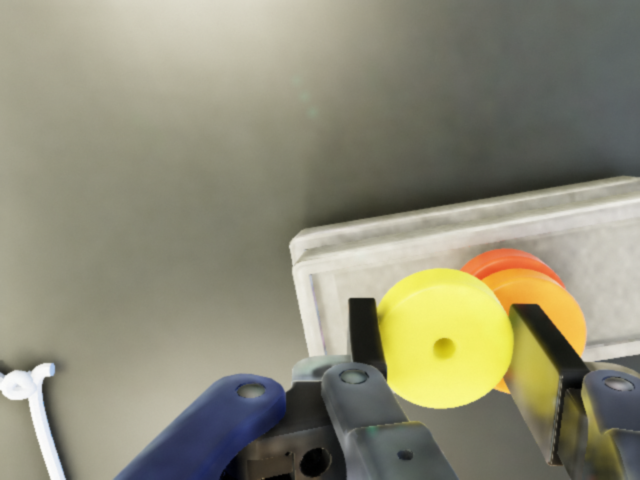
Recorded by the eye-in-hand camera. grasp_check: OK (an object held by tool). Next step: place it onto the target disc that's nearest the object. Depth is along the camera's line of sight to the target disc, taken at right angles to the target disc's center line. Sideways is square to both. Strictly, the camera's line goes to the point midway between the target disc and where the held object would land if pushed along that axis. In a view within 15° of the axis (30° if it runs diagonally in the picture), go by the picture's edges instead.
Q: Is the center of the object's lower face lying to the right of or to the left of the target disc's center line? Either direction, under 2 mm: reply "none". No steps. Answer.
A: left
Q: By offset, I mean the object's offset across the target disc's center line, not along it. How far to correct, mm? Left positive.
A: -18.8 mm
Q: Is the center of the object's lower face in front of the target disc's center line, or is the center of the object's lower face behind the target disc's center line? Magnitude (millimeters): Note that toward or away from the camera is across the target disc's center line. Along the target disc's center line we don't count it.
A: in front, 17.7 mm
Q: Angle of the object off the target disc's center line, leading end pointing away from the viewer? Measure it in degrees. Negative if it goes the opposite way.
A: -6
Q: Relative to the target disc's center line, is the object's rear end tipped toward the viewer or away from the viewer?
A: away
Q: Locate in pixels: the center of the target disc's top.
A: [524, 338]
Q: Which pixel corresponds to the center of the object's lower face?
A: [437, 328]
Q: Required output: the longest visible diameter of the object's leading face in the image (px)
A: 132 px
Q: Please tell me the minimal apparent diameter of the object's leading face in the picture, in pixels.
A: 118 px
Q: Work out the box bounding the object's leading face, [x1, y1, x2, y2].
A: [371, 267, 503, 386]
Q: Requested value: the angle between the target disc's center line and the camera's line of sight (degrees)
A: 25°
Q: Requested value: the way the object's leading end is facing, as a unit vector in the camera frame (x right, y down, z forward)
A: [0.01, -0.31, 0.95]
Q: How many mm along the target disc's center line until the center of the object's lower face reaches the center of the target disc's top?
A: 9.6 mm
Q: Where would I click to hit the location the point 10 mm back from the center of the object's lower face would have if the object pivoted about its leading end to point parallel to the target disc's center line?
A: [442, 342]
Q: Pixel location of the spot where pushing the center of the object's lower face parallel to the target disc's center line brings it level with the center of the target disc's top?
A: [432, 316]
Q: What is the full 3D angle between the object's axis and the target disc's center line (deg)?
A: 6°
